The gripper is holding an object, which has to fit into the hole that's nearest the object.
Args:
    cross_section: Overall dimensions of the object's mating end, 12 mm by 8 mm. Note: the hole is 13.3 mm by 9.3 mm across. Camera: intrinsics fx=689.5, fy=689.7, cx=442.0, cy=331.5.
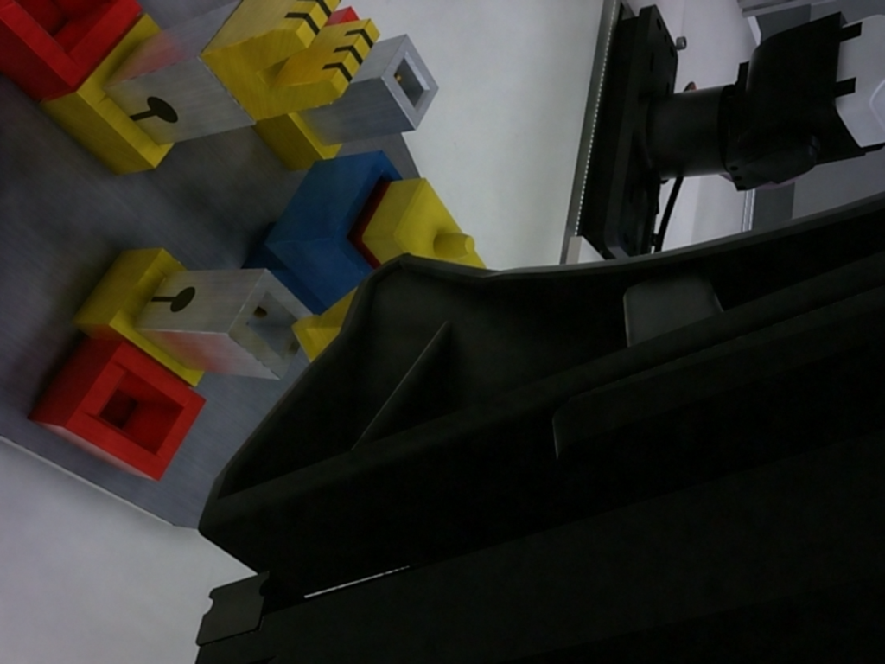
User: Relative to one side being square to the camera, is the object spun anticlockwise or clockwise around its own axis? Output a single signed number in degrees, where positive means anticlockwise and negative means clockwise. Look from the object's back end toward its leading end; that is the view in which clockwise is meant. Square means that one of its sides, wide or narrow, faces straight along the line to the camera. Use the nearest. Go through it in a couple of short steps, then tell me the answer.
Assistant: Across its leading end, its midline runs from (295, 322) to (315, 358)
Square to the camera, that would run from (306, 318) to (304, 362)
So it's rolled about 36° anticlockwise
Answer: +36
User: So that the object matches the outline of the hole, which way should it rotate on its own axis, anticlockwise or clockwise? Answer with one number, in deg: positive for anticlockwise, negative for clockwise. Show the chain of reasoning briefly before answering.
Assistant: Across its leading end, its midline runs from (295, 322) to (315, 358)
Matched to the hole, that would run from (290, 327) to (320, 352)
So it's rolled about 21° clockwise
Answer: +21
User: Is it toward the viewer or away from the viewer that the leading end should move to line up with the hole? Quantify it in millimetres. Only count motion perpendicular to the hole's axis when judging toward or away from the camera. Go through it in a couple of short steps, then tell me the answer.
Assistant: Leading end at (305, 340), hole at (274, 324)
Gap along the axis ≈ 3.3 mm
Pushed straight in, it lands at (297, 340)
Its miss has a component of 23.8 px away from the viewer
Scale that way ≈ 2.88 px/mm
Offset = 23.8 / 2.88 = 8.3 mm
Answer: 8.3 mm toward
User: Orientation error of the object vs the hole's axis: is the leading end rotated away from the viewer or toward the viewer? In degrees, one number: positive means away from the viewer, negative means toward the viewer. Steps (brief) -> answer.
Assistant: Leading end at (305, 340)
10 mm back along its center line: (328, 341)
If it were straight, that would be at (331, 342)
The difference has a component of 3.2 px toward the viewer
At about 2.77 px/mm, that's 3.2 / 2.77 = 1.2 mm
Its back end leans asin(1.2 / 10) = 7° that way, so its leading end points away from the viewer
Answer: +7
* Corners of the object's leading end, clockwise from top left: (288, 327), (302, 316), (322, 353), (308, 364)
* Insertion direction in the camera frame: [-0.80, -0.03, 0.59]
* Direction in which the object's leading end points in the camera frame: [-0.73, -0.01, 0.68]
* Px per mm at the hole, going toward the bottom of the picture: 3.8
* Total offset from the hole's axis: 9.1 mm
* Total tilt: 7 degrees
